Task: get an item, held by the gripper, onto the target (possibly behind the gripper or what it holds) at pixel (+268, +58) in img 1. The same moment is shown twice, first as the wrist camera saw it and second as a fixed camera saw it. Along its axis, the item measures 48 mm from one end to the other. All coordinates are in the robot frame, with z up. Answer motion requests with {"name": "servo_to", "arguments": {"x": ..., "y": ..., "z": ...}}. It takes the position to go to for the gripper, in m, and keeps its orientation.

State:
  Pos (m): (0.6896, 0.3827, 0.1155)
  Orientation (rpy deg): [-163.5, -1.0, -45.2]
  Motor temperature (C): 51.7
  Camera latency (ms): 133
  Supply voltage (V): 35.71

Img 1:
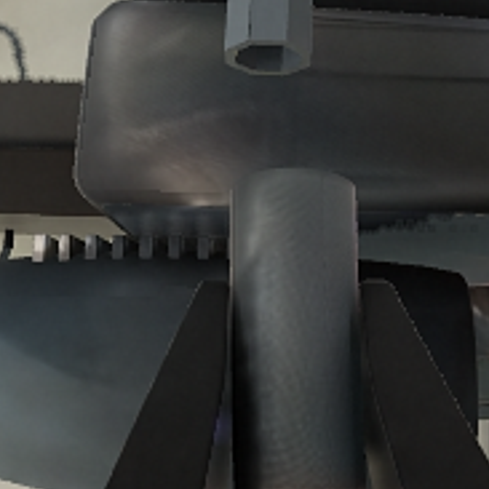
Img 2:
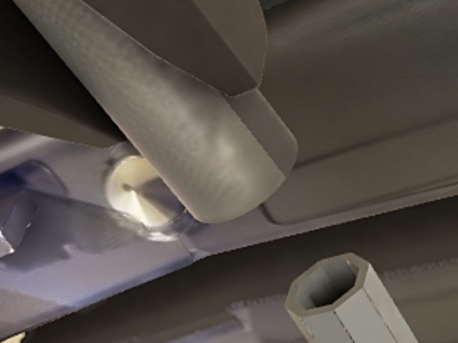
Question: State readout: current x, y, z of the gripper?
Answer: (0.6896, 0.3827, 0.1155)

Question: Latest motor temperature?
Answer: 51.7 C

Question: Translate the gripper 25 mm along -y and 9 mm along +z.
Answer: {"name": "servo_to", "arguments": {"x": 0.6896, "y": 0.3577, "z": 0.1245}}
